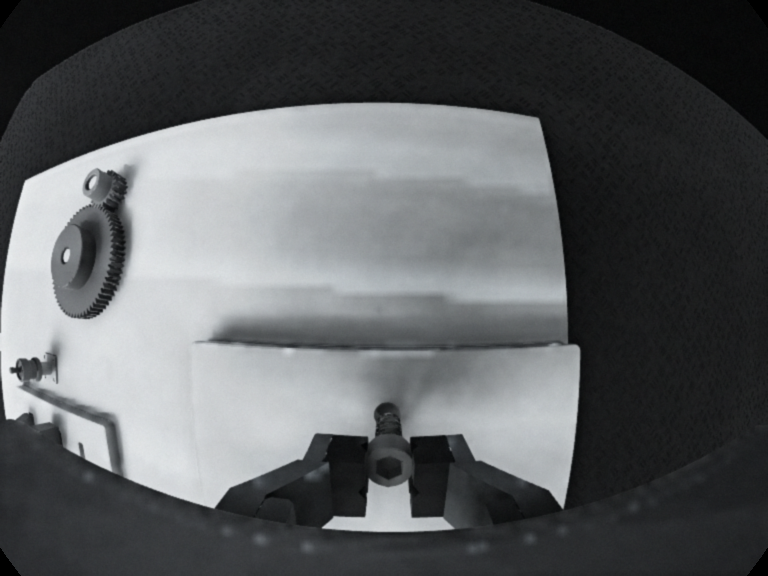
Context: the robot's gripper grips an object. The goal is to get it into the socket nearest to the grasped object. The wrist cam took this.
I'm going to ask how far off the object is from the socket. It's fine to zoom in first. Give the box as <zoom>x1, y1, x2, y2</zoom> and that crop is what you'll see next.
<zoom>330, 380, 430, 480</zoom>
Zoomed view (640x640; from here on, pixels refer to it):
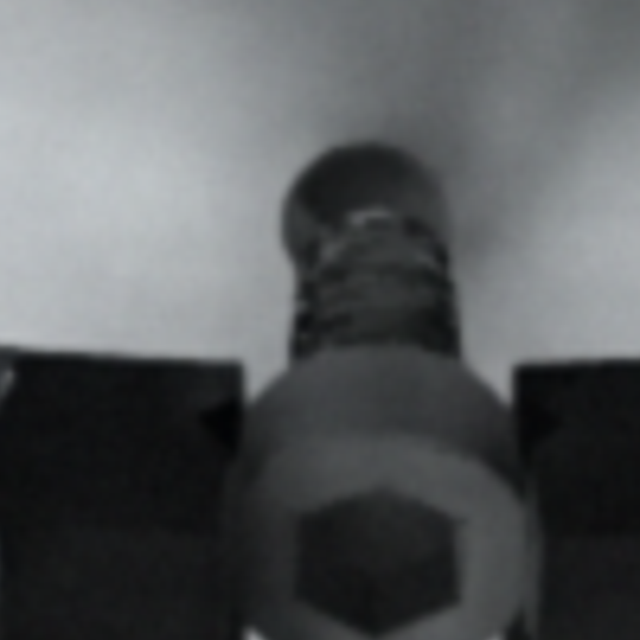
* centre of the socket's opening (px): (367, 224)
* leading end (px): (375, 276)
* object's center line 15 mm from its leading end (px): (376, 410)
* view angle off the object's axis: 25°
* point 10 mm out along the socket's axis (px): (370, 276)
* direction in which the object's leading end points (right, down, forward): [0.01, -0.02, 1.00]
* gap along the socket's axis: 2.4 mm
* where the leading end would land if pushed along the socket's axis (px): (374, 264)
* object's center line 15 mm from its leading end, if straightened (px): (381, 366)
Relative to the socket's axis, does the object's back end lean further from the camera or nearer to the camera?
further
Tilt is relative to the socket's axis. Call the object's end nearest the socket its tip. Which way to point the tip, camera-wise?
Away from the camera.
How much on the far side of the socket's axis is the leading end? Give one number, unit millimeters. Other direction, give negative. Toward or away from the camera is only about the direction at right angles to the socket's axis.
+2.3
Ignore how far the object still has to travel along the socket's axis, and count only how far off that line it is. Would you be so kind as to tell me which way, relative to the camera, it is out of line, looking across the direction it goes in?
Away from the camera
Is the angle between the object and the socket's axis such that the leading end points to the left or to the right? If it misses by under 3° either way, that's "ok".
ok
